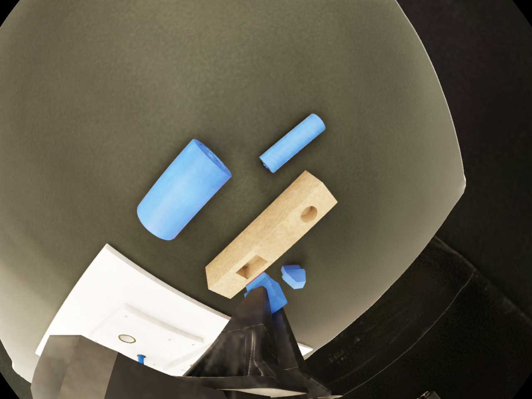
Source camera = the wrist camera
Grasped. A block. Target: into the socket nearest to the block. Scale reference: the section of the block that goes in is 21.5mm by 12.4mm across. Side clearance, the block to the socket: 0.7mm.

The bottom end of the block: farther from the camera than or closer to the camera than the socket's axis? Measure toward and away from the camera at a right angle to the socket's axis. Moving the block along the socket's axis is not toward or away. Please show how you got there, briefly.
Leading end at (257, 281), socket at (251, 267)
Gap along the axis ≈ 16.8 mm
Pushed straight in, it lands at (251, 265)
Its miss has a component of 1.9 px closer to the camera
Scale that way ≈ 0.9 px/mm
Offset = 1.9 / 0.9 = 2.1 mm
So: closer
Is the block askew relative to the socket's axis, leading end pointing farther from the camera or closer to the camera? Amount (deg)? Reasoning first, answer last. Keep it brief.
If it were straight, the block would be seen about 50° from end-on
It's seen about 45° from end-on
Its back end leans 50 - 45 = 5° closer to the camera, so its leading end points farther from the camera
So: 5 degrees farther
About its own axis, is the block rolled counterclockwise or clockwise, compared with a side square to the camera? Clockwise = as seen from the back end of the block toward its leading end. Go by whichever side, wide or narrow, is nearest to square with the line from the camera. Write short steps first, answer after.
Across its leading end, its midline runs from (249, 288) to (266, 273)
Square to the camera, that would run from (246, 285) to (269, 276)
So it's rolled about 26° counterclockwise
So: counterclockwise
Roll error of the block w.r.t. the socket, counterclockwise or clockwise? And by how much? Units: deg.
3 degrees clockwise
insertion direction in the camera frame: [-0.30, -0.43, 0.85]
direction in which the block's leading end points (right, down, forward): [-0.28, -0.36, 0.89]
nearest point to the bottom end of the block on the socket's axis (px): (257, 283)
